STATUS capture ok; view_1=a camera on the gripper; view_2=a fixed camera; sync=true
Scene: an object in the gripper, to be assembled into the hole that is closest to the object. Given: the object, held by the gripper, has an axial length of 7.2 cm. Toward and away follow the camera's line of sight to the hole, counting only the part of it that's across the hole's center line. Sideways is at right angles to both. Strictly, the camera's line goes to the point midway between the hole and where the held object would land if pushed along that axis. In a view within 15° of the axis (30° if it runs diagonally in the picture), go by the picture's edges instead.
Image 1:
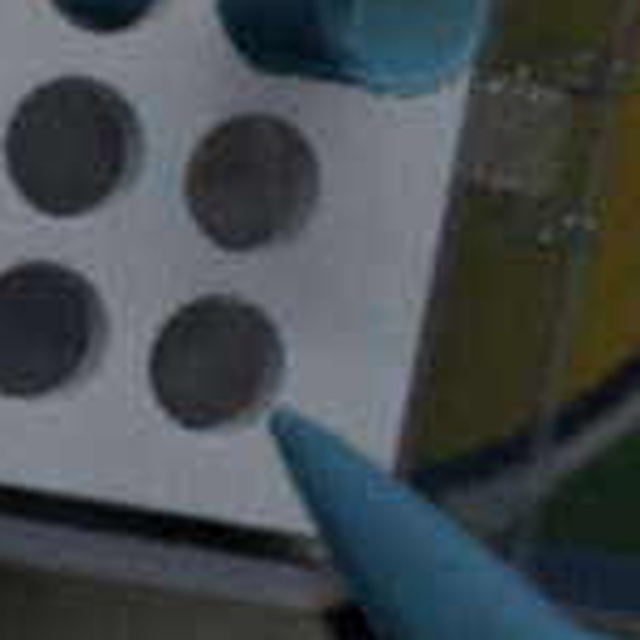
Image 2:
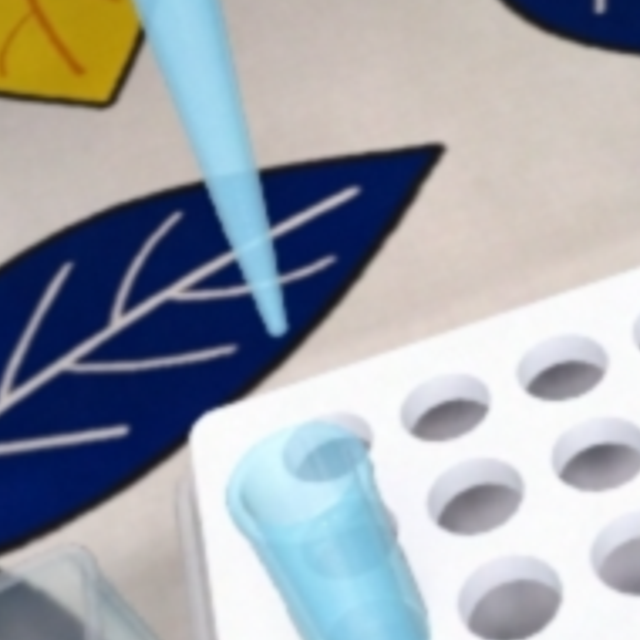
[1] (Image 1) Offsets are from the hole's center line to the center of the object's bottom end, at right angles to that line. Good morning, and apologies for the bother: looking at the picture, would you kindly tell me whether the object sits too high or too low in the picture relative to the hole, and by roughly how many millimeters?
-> Too low, by 1.6 mm
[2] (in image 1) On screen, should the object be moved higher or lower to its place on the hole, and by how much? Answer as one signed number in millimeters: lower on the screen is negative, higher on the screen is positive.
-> +1.6 mm
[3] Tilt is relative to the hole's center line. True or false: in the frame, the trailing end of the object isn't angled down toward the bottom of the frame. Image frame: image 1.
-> False
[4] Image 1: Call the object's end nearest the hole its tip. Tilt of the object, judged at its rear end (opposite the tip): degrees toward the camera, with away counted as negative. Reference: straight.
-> 3°
